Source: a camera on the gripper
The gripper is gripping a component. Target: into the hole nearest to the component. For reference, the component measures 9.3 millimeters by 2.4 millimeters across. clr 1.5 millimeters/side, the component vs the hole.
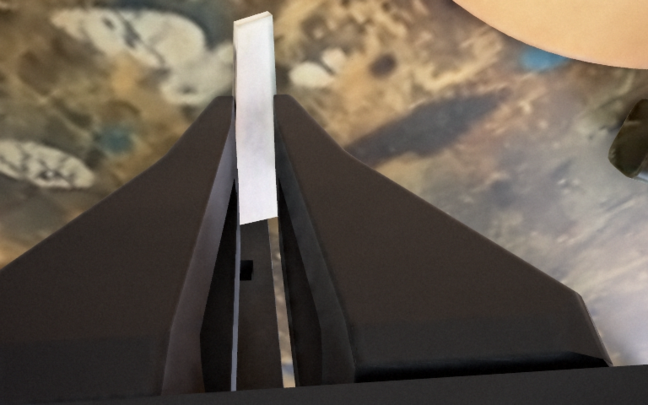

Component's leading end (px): x=256, y=218
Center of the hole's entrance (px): x=222, y=270
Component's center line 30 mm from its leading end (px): x=253, y=61
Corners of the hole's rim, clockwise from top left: x=190, y=260, x=252, y=260, x=254, y=280, x=190, y=281
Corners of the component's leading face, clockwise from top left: x=230, y=219, x=278, y=210, x=282, y=216, x=234, y=226
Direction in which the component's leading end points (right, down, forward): [-0.03, 0.87, 0.50]
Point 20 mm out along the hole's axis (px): x=225, y=195
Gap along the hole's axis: 15.1 mm
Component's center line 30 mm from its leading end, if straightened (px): x=268, y=80
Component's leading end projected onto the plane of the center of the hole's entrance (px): x=252, y=273
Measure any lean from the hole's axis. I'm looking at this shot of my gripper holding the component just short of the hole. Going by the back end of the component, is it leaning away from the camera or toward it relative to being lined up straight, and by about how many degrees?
Away from the camera, 13°
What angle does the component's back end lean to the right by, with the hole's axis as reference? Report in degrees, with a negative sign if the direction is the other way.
-5
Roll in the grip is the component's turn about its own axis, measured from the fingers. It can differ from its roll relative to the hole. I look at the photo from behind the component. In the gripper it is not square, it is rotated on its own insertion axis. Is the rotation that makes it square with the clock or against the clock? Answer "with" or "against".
with
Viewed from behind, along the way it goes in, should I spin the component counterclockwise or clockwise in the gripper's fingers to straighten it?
clockwise
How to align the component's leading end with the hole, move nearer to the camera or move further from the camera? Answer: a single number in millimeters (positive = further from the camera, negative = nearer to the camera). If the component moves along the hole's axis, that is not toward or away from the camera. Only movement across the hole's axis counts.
0.3
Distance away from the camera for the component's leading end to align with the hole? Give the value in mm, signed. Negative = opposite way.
0.3
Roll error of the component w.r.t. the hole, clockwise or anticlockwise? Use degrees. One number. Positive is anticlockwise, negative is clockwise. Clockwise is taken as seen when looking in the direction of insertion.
15
